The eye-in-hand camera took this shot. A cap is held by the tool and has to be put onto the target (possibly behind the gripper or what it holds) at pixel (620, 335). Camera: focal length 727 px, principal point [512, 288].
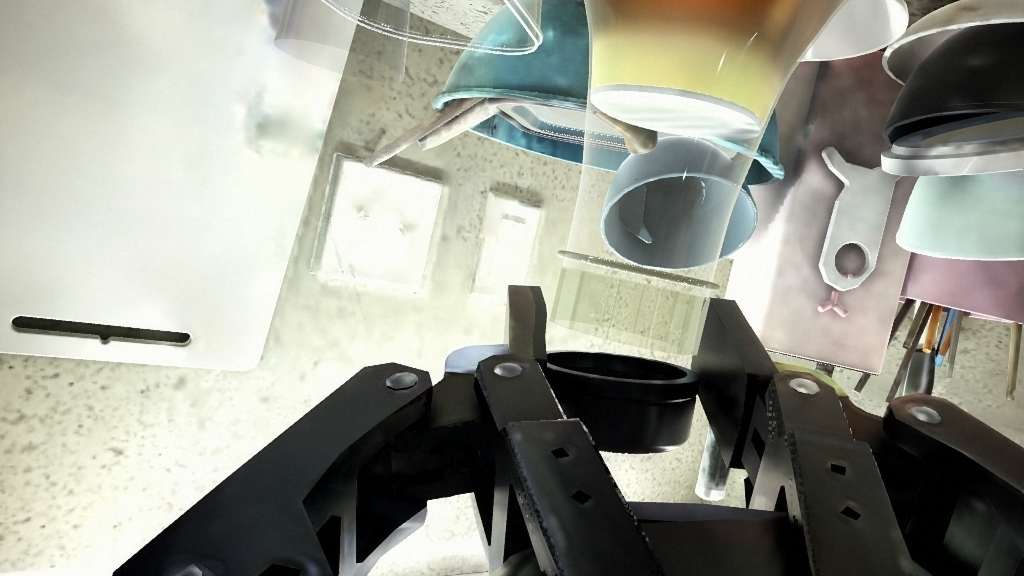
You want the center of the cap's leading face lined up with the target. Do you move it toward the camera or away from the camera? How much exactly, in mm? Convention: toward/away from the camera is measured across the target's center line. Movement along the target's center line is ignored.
Hard to tell from this view: somewhere between 5.0 mm toward and 7.0 mm away. A closer look or another angle would help.
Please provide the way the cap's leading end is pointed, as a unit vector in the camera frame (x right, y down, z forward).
[0.10, -0.99, -0.06]
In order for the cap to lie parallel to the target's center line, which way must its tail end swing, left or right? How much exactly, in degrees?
left, 6.9 deg
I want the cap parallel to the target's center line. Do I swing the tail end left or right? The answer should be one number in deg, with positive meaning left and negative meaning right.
6.9
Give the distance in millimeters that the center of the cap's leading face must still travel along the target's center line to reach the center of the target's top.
6.9 mm
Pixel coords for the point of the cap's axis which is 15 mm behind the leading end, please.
[606, 428]
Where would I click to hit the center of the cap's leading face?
[613, 364]
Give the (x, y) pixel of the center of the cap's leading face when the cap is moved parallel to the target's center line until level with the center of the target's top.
[620, 336]
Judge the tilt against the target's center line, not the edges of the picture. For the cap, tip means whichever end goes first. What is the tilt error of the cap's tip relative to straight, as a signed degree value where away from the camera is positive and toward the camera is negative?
-1.6°
